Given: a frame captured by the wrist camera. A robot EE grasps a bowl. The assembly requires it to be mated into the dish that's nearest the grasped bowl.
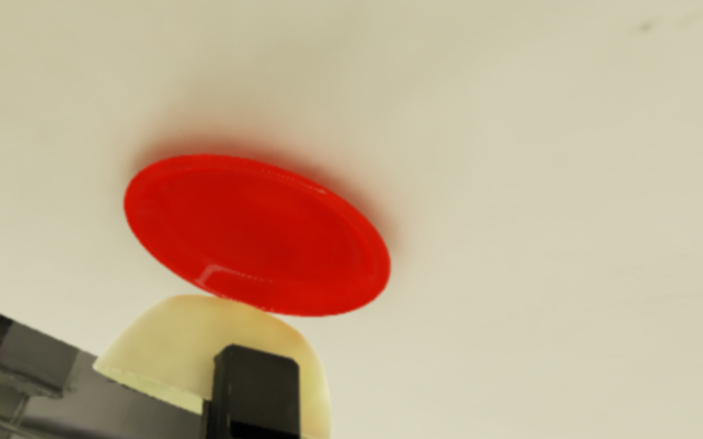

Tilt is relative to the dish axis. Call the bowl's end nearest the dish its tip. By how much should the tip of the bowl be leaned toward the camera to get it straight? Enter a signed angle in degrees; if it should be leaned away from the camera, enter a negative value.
-5°
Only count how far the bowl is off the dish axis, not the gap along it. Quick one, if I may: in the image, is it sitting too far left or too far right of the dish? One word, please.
right
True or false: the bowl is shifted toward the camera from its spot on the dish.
False
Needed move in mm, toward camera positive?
3.6 mm
